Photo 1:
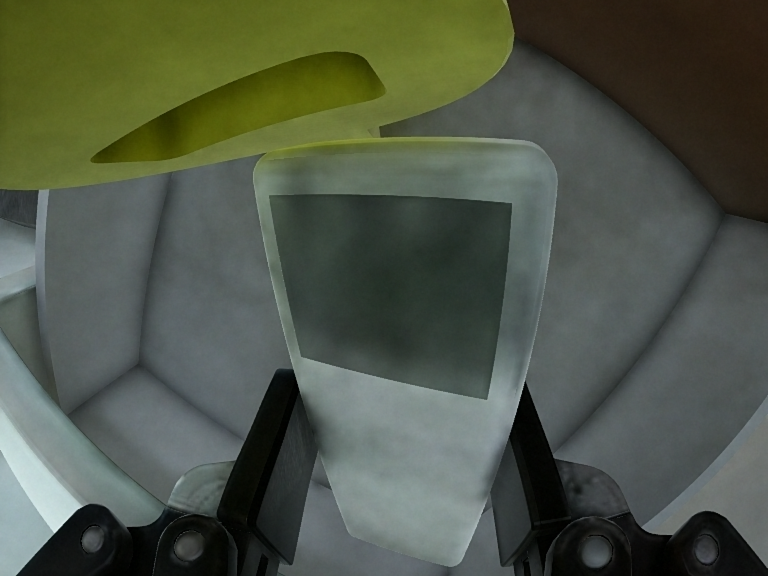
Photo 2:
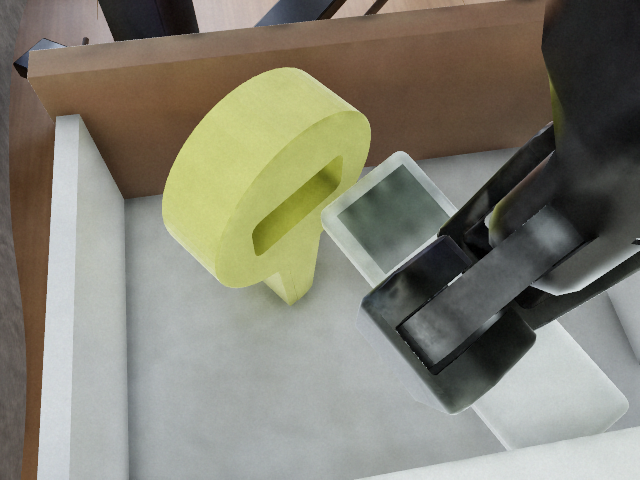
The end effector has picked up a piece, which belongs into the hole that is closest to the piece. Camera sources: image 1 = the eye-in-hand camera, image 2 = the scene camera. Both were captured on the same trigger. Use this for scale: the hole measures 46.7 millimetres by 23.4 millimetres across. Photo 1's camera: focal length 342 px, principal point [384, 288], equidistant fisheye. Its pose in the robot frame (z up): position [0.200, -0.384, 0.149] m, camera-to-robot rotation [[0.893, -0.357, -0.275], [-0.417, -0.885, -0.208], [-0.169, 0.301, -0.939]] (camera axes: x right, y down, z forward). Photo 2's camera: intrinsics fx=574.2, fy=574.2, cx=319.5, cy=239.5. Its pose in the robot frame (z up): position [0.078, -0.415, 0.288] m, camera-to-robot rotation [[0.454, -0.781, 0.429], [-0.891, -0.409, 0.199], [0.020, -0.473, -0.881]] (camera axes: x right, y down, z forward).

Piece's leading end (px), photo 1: [397, 138]
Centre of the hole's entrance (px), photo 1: [224, 119]
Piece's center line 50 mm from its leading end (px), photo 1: [407, 406]
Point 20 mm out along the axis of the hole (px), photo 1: [245, 248]
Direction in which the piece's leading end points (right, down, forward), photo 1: [-0.06, -0.89, -0.46]
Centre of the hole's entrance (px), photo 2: [299, 205]
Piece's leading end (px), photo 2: [358, 185]
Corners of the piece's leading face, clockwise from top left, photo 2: [317, 211], [400, 146], [396, 161], [319, 221]
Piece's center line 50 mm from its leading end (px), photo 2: [444, 284]
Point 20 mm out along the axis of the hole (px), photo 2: [338, 238]
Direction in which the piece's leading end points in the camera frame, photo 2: [-0.62, -0.76, 0.19]
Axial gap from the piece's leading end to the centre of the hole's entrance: 8.3 mm
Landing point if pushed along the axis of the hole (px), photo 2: [343, 172]
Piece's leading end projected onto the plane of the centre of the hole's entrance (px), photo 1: [388, 82]
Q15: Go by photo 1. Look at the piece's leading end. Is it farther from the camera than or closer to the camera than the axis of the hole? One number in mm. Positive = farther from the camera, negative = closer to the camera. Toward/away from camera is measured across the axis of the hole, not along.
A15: -5.5
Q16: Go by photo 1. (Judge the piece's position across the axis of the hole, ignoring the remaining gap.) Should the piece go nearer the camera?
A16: No
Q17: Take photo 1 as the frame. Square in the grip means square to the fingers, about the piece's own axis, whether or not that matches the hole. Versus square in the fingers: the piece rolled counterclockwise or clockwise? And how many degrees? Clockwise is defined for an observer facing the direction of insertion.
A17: Counterclockwise, 20°
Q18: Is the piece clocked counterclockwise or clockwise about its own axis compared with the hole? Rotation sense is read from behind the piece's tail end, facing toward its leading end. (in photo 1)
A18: Counterclockwise
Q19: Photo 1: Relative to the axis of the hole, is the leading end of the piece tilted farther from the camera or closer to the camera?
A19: Closer
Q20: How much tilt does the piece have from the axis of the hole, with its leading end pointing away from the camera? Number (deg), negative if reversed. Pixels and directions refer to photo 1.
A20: -12
